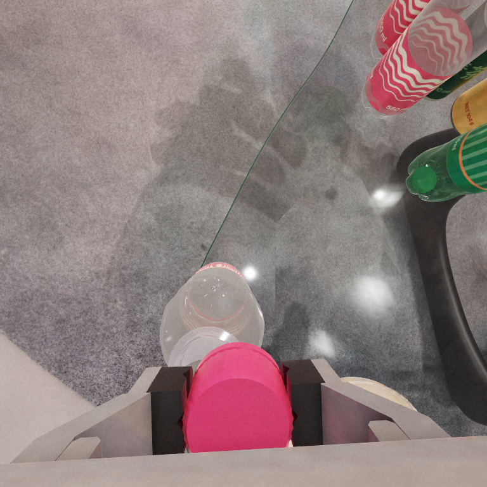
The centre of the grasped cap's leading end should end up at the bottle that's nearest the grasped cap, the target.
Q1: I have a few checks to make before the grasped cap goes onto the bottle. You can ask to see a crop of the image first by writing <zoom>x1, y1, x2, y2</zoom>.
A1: <zoom>80, 237, 330, 487</zoom>
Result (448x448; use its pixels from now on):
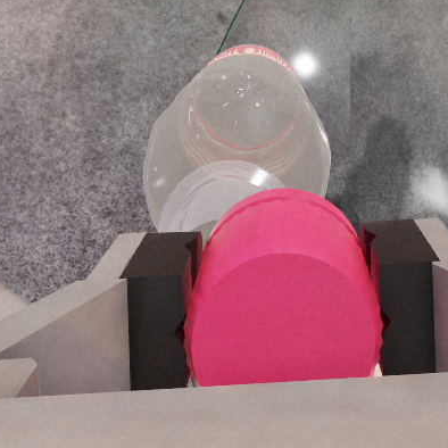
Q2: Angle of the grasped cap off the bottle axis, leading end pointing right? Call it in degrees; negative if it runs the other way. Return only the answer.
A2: 3
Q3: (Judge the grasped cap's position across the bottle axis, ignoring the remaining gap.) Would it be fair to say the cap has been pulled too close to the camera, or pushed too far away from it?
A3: pulled
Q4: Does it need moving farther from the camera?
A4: Yes.
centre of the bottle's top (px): (223, 273)
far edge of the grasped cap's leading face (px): (280, 351)
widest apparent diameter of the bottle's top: 132 px
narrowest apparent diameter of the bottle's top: 125 px
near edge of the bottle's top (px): (225, 208)
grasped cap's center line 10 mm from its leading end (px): (283, 303)
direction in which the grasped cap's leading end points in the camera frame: [-0.03, 0.00, 1.00]
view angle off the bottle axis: 30°
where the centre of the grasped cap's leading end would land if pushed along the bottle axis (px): (282, 256)
